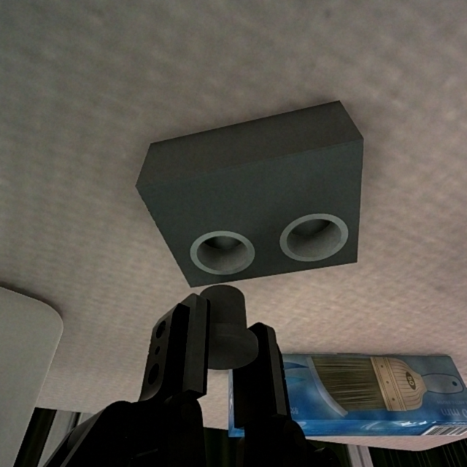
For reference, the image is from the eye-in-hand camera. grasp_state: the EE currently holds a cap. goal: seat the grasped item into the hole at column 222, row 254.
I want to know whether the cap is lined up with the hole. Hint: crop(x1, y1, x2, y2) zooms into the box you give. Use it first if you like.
crop(100, 190, 290, 380)
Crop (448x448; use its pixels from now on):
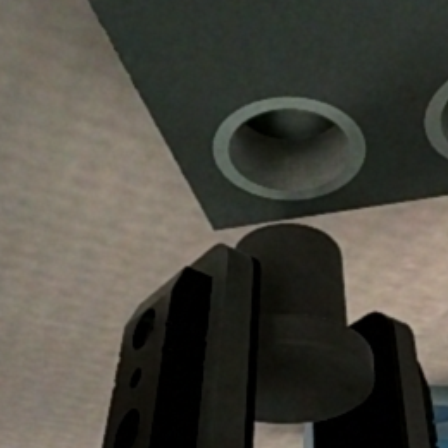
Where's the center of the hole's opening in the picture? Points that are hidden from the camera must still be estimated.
(289, 152)
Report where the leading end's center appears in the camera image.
(287, 252)
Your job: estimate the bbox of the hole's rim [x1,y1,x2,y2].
[227, 108, 350, 190]
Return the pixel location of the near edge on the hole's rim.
(290, 108)
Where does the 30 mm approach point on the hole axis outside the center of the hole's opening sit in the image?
(286, 287)
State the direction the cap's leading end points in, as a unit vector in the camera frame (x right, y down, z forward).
[-0.01, -0.69, 0.72]
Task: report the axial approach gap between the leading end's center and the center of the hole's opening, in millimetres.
12.4 mm
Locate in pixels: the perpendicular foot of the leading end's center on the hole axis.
(288, 202)
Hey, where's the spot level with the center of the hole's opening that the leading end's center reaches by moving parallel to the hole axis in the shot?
(288, 202)
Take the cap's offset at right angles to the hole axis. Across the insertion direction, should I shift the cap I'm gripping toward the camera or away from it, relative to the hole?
I should shift it toward the camera.
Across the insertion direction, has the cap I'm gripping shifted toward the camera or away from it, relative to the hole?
It has shifted away from the camera.
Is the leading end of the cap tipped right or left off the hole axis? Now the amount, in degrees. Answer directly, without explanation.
0 deg
